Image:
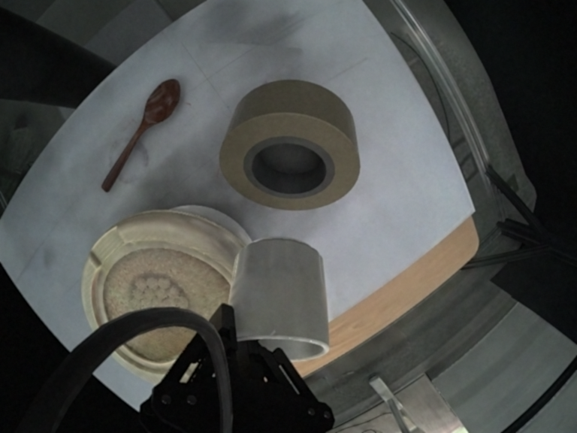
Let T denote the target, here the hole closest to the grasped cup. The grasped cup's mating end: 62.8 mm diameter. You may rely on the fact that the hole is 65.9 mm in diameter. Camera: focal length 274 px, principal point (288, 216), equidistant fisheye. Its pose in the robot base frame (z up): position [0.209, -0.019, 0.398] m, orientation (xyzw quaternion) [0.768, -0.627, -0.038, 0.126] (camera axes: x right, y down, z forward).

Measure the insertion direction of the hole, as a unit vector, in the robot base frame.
[0.70, 0.00, -0.72]

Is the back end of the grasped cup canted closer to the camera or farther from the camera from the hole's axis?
closer

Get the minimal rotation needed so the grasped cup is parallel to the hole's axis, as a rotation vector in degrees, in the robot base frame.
[-1, -9, -1]

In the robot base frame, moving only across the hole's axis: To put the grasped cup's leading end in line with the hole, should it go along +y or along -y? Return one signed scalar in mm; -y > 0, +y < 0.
0

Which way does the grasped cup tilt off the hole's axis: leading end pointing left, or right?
left

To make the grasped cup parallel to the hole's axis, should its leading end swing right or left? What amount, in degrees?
3° right

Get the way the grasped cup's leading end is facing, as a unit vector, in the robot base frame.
[0.57, 0.02, -0.82]
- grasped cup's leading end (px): (279, 259)
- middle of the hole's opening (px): (288, 171)
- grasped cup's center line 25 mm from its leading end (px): (278, 290)
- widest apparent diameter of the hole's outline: 75 px
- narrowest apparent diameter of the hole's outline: 50 px
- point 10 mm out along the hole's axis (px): (287, 179)
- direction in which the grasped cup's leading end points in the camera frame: [0.02, -0.75, 0.66]
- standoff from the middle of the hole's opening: 83 mm
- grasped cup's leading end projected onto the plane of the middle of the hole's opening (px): (288, 171)
